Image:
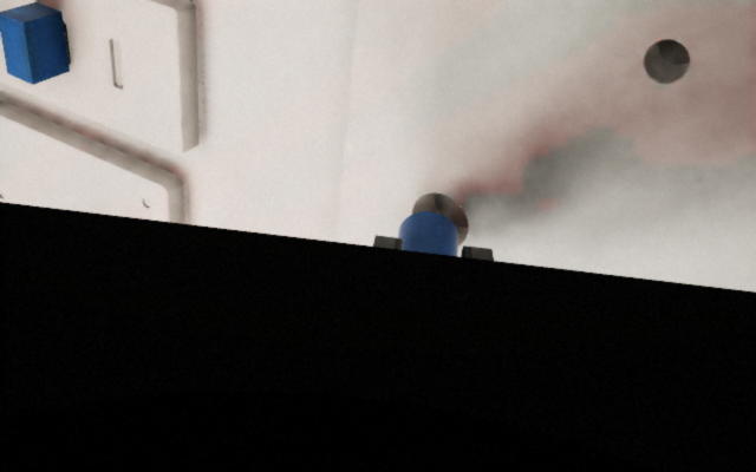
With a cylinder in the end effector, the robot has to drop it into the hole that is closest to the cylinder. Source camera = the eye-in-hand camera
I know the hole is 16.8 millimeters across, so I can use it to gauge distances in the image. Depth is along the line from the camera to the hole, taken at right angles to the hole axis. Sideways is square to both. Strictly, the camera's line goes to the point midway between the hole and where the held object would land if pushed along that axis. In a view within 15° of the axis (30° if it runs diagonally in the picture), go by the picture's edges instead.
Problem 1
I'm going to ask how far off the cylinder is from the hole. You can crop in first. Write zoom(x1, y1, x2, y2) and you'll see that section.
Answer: zoom(380, 160, 520, 300)
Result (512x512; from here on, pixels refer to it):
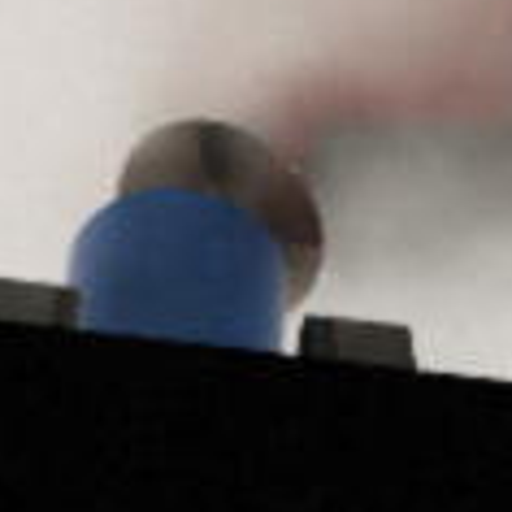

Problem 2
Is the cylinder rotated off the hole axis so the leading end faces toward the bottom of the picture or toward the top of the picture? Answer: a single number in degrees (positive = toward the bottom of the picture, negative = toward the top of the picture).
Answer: -24

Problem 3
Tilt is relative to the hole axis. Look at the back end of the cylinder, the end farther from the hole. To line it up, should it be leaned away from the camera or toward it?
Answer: Away

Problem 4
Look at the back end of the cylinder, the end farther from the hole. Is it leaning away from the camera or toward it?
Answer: Toward it
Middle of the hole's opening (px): [217, 224]
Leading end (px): [176, 270]
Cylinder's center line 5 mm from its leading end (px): [172, 315]
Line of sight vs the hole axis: 38°
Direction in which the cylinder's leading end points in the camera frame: [0.11, -0.64, 0.76]
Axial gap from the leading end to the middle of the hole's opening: 7 mm
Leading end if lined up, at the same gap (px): [175, 265]
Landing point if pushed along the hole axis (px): [218, 229]
